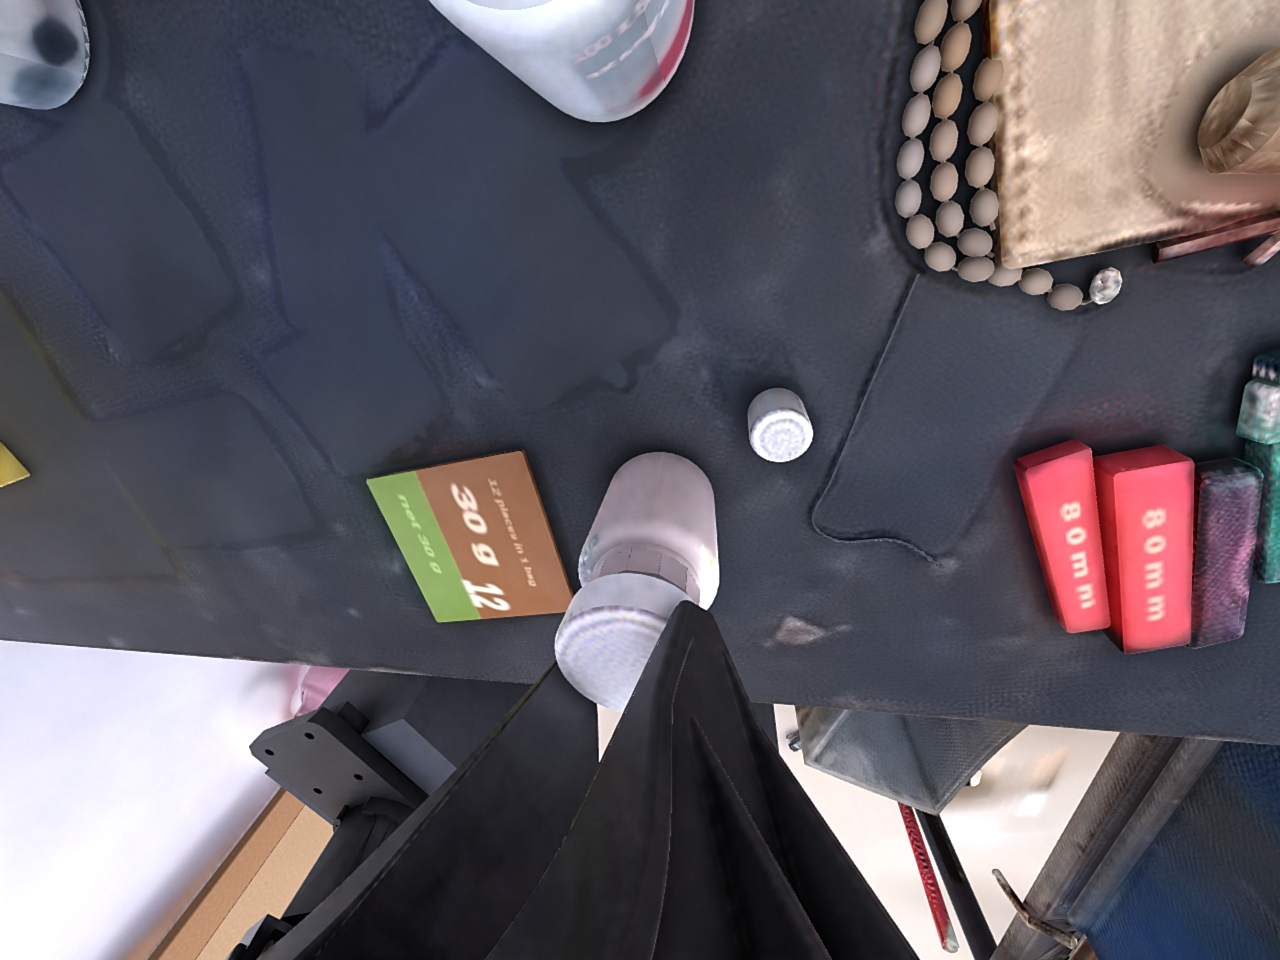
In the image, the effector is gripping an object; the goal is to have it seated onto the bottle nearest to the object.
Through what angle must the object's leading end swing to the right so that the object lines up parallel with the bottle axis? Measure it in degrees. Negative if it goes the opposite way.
-2
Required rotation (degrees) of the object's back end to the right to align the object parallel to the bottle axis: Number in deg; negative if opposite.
2
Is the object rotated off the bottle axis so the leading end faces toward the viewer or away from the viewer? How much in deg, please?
1° toward
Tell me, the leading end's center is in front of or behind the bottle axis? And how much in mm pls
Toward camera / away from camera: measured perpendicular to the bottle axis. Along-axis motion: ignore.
0.3 mm in front
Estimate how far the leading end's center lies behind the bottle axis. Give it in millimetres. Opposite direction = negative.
-0.3
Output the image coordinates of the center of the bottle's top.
[639, 618]
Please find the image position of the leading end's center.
[638, 626]
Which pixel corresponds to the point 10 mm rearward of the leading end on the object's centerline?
[630, 655]
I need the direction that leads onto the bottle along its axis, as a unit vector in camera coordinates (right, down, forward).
[0.13, -0.45, 0.88]
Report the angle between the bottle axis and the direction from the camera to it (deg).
43
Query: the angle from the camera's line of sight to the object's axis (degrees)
45
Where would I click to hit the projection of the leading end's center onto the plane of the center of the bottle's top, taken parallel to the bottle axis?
[639, 618]
